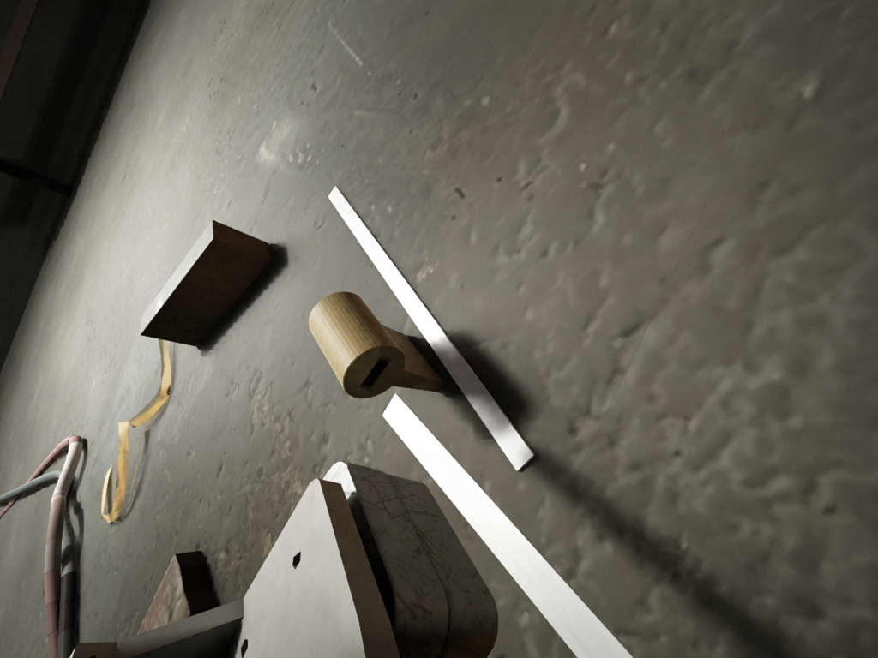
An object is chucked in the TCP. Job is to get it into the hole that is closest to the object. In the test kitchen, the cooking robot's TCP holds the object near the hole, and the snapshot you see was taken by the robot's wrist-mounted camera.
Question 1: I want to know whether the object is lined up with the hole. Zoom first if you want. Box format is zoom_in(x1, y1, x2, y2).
zoom_in(320, 350, 450, 480)
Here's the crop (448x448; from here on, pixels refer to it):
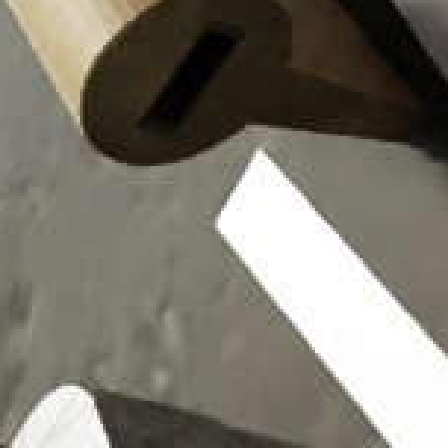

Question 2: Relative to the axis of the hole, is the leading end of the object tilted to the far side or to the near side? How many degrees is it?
far side, 9°

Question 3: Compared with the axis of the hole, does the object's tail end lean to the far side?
no

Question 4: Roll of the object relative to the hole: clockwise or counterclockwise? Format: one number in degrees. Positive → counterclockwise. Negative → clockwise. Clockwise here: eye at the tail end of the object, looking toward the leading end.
-1

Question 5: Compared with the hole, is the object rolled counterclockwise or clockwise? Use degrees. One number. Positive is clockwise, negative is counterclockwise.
1

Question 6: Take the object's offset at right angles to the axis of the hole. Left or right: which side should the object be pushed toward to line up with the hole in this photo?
right

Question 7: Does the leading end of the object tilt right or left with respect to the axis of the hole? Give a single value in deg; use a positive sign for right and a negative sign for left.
-5

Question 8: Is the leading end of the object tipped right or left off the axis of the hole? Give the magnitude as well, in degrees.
left, 5°

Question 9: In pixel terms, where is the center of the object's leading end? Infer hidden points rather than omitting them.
[242, 189]

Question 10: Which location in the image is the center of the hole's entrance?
[191, 78]

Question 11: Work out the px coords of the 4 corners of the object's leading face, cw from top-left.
[260, 149], [269, 152], [224, 228], [215, 226]

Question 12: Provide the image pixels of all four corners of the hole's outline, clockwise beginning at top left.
[206, 29], [238, 38], [176, 126], [143, 119]

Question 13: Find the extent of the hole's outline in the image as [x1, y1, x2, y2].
[143, 29, 238, 126]

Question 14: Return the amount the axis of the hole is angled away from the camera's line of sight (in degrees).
50°

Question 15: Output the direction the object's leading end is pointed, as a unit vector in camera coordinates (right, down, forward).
[-0.55, -0.42, 0.73]

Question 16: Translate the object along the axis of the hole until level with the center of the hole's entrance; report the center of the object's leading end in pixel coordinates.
[176, 88]
